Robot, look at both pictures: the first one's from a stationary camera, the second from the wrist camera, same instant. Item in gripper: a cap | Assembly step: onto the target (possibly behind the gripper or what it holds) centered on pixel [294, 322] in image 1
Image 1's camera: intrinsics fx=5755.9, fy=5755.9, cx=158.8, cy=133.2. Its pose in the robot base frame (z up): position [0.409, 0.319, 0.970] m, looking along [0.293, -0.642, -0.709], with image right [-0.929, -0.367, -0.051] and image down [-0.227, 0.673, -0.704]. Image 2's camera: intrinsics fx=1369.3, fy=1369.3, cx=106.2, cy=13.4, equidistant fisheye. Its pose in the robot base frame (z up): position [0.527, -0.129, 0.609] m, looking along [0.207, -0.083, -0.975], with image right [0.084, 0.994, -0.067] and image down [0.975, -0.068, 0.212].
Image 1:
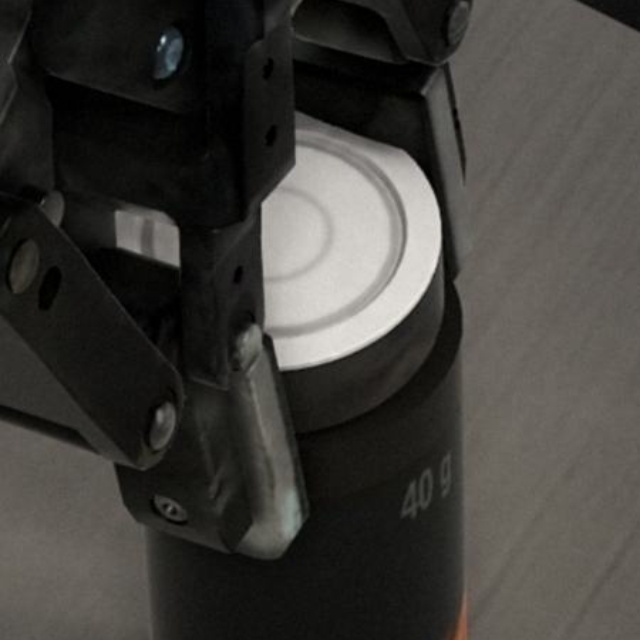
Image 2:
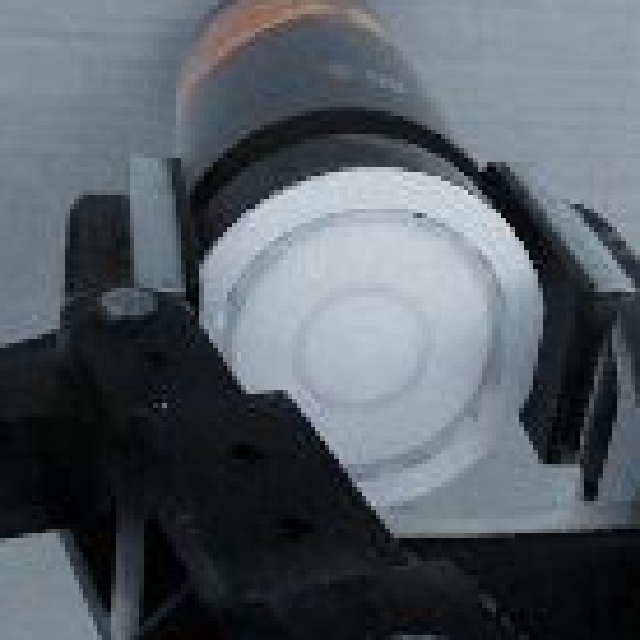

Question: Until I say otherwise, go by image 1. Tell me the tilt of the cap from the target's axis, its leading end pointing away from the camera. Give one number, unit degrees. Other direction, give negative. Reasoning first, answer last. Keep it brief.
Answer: If it were straight, the cap would be seen about 43° from end-on
It's seen about 39° from end-on
Its back end leans 43 - 39 = 4° towards the camera, so its leading end points away from the camera
Answer: 4

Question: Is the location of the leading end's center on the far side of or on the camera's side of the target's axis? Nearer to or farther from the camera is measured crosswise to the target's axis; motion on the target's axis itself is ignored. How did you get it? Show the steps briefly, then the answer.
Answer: Image 1: leading end at (275, 300), target at (294, 322)
Image 2: leading end at (343, 304), target at (339, 274)
Let g be the gap along the axis, d the offset away from image 1's camera, and s the offset to the right in image 1
s ≈ -2.2 mm
In image 1 it looks 2.7 mm out along the axis: 0.68 g + 0.73 d = 2.7
In image 2 it looks -0.3 mm across the axis (right is positive): -0.98 d - 0.21 s = -0.3
Solving: g = 3.1 mm, d = 0.8 mm
Answer: Far side

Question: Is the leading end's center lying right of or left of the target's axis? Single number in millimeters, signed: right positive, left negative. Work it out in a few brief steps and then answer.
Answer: Leading end at (275, 300), target at (294, 322)
Gap along the axis ≈ 3.2 mm
Pushed straight on, it lands at (276, 318)
Its miss has a component of 18.5 px left
Scale that way ≈ 8.3 px/mm
Offset = 18.5 / 8.3 = 2.2 mm
Answer: -2.2
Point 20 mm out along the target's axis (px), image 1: (289, 207)
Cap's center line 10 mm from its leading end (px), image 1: (271, 248)
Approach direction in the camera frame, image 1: [0.05, 0.70, 0.71]
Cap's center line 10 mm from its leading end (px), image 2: (359, 340)
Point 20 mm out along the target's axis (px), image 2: (357, 350)
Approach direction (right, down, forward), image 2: [0.07, -0.21, 0.97]
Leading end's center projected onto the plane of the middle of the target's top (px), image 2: (341, 293)
